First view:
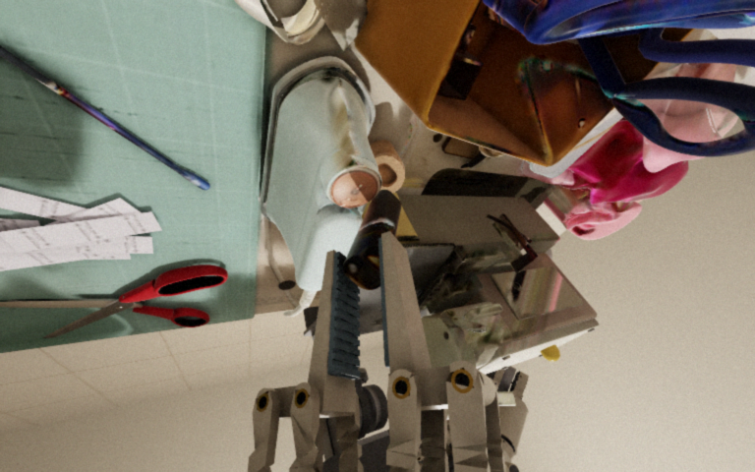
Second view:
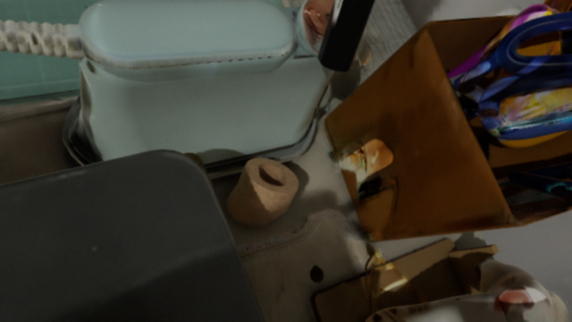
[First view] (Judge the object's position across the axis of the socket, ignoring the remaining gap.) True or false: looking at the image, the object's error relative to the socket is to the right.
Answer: True
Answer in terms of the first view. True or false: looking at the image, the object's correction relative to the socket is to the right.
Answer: False
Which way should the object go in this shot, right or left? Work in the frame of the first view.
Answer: It should go left.
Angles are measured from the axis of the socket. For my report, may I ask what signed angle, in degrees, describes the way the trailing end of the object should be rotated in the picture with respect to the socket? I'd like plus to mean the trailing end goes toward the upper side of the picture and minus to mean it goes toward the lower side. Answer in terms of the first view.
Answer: +7.7°
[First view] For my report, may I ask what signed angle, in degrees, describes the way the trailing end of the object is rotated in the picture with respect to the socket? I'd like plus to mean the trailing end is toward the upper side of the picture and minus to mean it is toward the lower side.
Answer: -7.7°
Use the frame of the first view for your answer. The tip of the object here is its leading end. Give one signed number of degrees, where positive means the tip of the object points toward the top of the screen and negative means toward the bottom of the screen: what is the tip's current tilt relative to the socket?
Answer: 7.7
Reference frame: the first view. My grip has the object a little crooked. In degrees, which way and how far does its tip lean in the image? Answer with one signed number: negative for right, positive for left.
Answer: -4.3°
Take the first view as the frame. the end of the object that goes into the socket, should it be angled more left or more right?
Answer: left
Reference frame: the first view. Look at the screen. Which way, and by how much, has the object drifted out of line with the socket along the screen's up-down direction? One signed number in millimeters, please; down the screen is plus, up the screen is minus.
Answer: +1.6 mm
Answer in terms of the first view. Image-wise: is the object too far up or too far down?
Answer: Too far down
